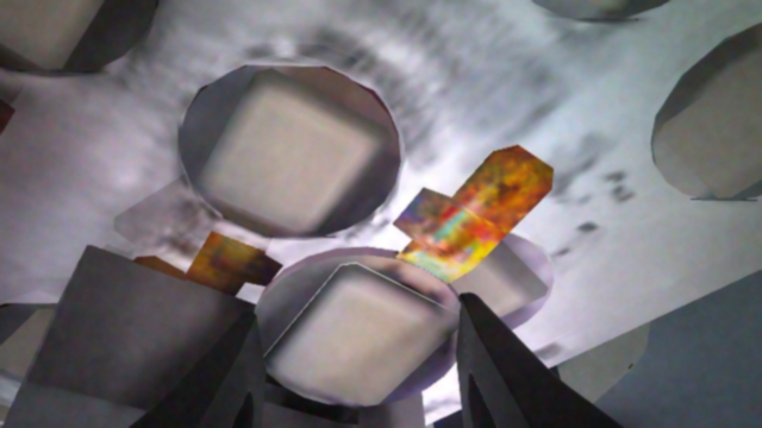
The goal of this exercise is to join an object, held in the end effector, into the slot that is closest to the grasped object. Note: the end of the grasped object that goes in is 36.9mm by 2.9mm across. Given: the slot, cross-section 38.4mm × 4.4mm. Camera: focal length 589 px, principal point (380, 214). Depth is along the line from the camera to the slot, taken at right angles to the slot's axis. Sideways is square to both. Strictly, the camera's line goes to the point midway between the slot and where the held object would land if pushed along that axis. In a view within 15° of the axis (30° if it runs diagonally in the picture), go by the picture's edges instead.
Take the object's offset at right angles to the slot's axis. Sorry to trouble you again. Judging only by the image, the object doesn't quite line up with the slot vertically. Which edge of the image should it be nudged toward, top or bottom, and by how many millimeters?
Top, 2.7 mm
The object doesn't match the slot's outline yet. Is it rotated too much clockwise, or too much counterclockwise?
It's rotated too much clockwise.
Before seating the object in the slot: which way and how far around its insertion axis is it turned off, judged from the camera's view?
clockwise 5°
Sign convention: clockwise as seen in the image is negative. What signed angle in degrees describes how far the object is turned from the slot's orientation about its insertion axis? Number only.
-5
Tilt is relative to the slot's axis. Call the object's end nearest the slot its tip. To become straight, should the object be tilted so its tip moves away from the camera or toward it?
It should be tilted so its tip moves away from the camera.
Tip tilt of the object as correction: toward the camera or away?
As correction, the tip should be tilted 3° away from the camera.
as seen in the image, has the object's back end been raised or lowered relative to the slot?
it's been raised.
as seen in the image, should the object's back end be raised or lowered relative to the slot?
it should be lowered.
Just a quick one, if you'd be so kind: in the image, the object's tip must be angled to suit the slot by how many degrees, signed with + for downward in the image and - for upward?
-4°
